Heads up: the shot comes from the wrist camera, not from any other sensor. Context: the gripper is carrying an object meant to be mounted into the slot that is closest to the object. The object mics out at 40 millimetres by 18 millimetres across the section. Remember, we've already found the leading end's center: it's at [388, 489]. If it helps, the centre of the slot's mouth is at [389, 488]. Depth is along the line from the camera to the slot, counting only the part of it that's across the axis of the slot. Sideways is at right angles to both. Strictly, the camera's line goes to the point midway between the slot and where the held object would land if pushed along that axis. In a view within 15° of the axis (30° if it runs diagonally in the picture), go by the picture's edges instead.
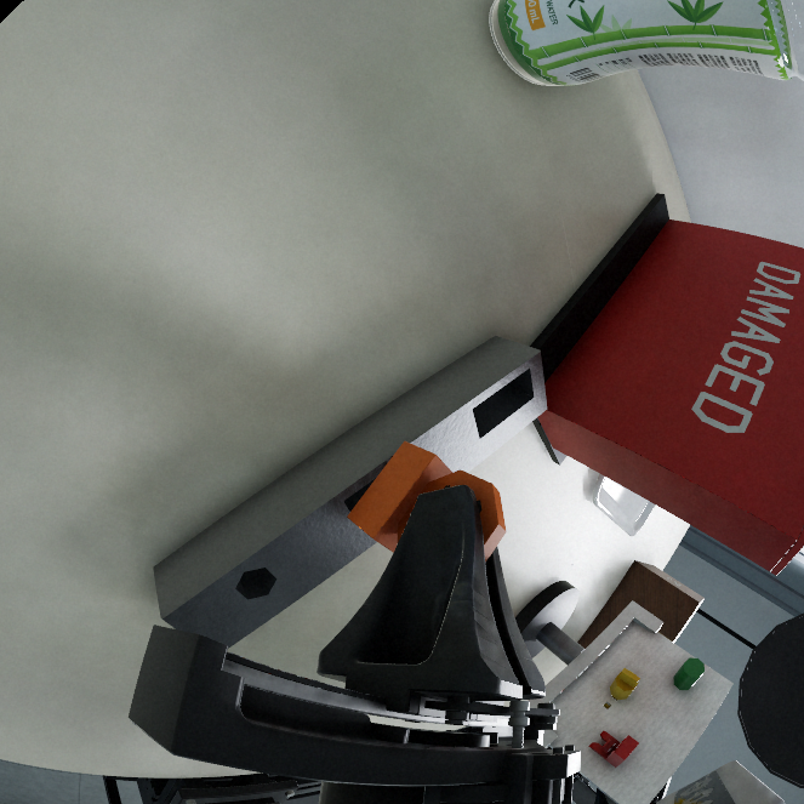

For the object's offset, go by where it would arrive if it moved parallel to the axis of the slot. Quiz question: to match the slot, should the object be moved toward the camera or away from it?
Away from it

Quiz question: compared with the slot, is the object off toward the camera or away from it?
Toward it
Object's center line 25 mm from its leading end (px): [424, 511]

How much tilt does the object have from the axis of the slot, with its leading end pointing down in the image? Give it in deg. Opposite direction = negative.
8

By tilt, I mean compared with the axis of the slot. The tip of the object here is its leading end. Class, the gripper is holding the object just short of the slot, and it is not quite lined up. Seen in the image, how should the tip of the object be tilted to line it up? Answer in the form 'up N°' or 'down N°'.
up 8°

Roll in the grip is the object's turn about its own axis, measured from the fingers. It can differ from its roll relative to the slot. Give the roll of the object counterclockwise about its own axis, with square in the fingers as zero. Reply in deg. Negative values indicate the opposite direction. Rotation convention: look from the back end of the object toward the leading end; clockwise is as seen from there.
1

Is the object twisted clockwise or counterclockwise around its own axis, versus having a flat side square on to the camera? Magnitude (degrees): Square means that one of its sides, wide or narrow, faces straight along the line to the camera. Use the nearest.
Clockwise, 7 degrees
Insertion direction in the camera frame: [-0.59, -0.39, 0.71]

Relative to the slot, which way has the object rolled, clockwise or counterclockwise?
Counterclockwise
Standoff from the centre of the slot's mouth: 4.6 mm
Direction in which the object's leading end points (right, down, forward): [-0.62, -0.23, 0.75]
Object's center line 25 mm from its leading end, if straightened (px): [421, 520]
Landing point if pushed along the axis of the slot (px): [382, 484]
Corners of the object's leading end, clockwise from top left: [404, 440], [426, 463], [373, 535], [346, 516]
